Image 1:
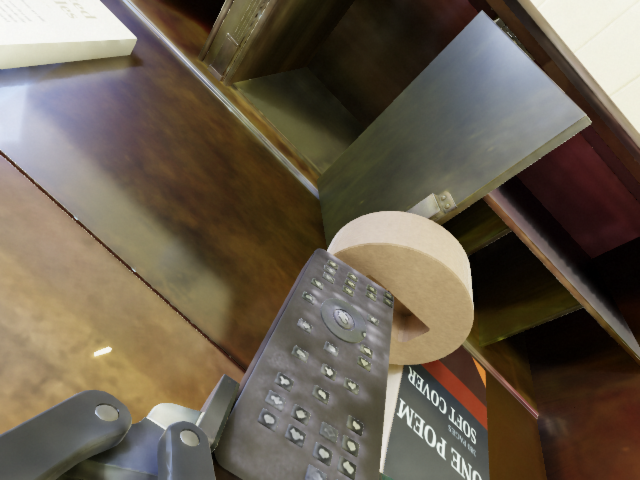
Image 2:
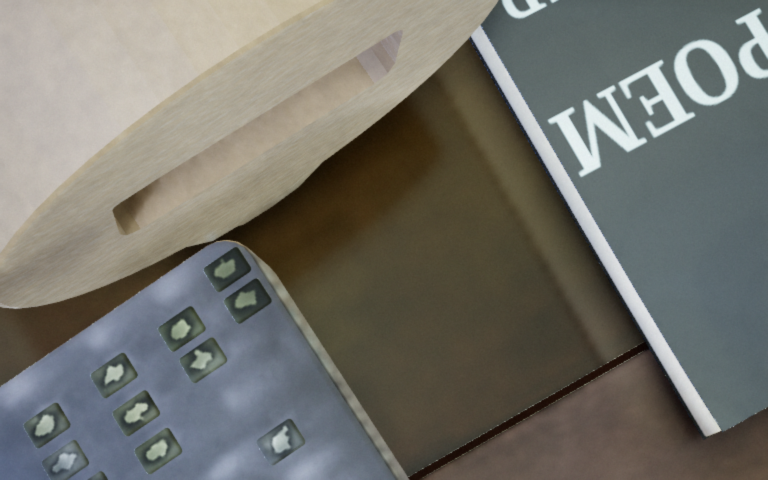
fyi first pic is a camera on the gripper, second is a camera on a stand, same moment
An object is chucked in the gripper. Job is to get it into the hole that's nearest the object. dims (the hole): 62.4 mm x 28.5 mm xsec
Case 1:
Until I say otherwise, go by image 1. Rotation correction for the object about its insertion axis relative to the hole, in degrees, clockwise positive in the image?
+11

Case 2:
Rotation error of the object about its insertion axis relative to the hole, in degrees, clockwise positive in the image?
-11

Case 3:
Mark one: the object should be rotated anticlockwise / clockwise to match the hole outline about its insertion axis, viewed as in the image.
clockwise

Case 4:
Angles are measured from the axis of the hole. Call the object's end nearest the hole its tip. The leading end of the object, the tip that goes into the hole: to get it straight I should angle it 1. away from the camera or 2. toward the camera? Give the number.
2

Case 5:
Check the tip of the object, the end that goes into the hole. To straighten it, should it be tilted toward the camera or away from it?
Toward the camera

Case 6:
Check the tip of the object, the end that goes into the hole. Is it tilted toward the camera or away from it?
Away from it

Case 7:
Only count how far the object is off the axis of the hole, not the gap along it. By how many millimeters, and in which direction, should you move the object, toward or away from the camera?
31.9 mm away from the camera

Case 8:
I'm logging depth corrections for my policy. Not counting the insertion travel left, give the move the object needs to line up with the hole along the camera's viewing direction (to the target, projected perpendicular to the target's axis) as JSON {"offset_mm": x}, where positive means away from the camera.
{"offset_mm": 31.9}

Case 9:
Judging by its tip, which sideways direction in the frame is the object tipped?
Left

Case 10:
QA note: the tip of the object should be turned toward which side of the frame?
Right

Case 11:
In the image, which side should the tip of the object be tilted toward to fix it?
Right

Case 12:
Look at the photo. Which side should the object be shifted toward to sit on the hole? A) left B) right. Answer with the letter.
B

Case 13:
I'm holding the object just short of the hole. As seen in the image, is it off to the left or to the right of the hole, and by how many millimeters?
To the left, 30.2 mm

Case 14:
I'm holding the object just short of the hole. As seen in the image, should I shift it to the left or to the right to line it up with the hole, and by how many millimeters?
To the right, 30.2 mm
